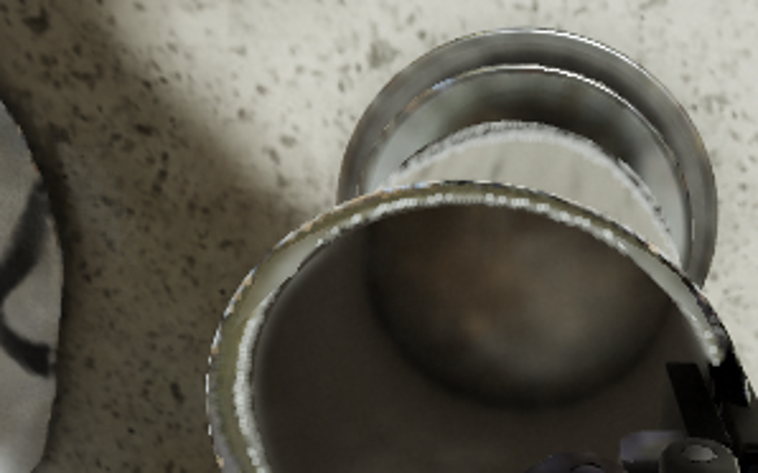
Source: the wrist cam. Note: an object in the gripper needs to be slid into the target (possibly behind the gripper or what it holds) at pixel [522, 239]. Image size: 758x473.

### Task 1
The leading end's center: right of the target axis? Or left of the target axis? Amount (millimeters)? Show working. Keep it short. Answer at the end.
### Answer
Leading end at (518, 273), target at (522, 239)
Gap along the axis ≈ 33.4 mm
Pushed straight in, it lands at (525, 238)
Its miss has a component of 2.8 px right
Scale that way ≈ 3.06 px/mm
Offset = 2.8 / 3.06 = 0.9 mm
Answer: right, 0.9 mm
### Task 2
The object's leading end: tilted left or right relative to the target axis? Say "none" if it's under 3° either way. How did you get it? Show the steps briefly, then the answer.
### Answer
Leading end at (518, 273)
50 mm back along its center line: (497, 361)
If it were straight, that would be at (503, 350)
The difference has a component of 4.0 px left
At about 4.42 px/mm, that's 4.0 / 4.42 = 0.9 mm
Its back end leans asin(0.9 / 50) = 1° that way, so its leading end points right
Answer: none
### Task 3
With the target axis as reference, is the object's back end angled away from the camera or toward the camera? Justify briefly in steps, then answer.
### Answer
If it were straight, the object would be seen about 21° from end-on
It's seen about 24° from end-on
Its back end leans 24 - 21 = 3° away from the camera, so its leading end points toward the camera
Answer: away
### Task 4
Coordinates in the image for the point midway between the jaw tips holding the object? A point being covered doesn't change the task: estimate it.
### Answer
(698, 405)
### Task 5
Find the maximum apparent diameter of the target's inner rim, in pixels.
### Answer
327 px
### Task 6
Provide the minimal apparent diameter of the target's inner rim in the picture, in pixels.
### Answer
307 px
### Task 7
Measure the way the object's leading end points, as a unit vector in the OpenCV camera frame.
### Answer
[0.04, -0.38, 0.92]
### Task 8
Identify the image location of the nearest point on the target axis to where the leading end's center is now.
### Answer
(515, 274)
